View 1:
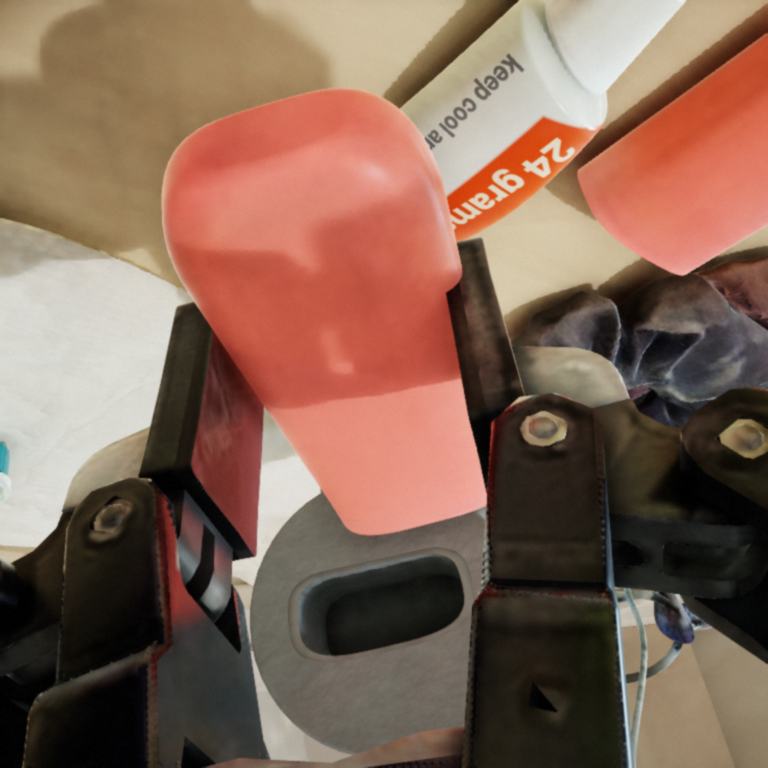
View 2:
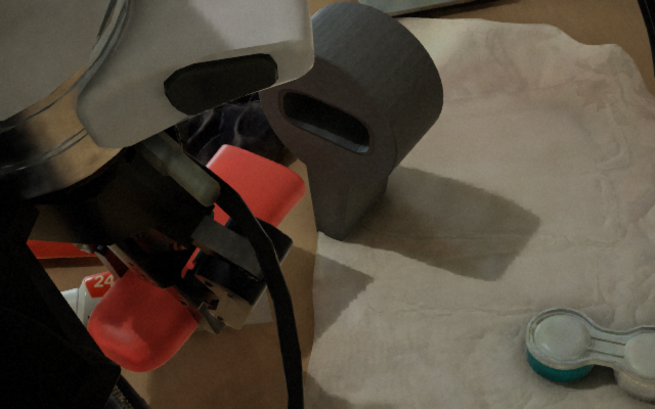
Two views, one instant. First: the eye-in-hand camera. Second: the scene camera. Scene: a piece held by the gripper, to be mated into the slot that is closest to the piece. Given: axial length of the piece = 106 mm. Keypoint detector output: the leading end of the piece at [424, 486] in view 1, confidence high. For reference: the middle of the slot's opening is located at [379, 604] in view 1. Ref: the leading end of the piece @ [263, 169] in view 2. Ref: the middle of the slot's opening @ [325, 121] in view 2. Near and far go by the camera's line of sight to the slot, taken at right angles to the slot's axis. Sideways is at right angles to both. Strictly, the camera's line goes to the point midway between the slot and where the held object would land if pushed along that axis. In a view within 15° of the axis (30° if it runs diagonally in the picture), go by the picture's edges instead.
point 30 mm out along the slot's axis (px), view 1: [354, 583]
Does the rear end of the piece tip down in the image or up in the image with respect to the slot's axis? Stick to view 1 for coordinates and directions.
up
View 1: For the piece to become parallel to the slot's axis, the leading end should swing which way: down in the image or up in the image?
up
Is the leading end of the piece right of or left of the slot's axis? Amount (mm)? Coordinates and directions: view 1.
right, 14.3 mm
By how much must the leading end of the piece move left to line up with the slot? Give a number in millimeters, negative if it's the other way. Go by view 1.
14.3
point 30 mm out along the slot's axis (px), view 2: [284, 165]
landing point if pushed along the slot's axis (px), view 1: [433, 509]
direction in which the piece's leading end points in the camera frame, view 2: [0.53, -0.69, 0.50]
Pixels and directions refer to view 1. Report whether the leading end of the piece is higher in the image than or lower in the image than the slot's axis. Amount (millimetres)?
higher, 23.9 mm
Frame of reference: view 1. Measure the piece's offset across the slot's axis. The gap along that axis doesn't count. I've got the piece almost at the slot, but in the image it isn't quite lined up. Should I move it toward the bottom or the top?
bottom
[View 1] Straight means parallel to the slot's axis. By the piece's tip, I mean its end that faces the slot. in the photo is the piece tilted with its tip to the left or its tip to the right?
right
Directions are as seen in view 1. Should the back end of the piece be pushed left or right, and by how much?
Right, 2°
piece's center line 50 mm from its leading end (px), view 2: [195, 253]
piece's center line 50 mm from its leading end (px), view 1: [376, 381]
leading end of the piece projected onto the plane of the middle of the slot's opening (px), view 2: [290, 140]
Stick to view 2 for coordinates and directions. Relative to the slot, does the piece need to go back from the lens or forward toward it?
Forward toward the lens, 27.4 mm.
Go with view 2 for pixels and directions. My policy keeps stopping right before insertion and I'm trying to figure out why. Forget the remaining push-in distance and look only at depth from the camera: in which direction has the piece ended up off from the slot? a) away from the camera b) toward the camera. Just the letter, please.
a
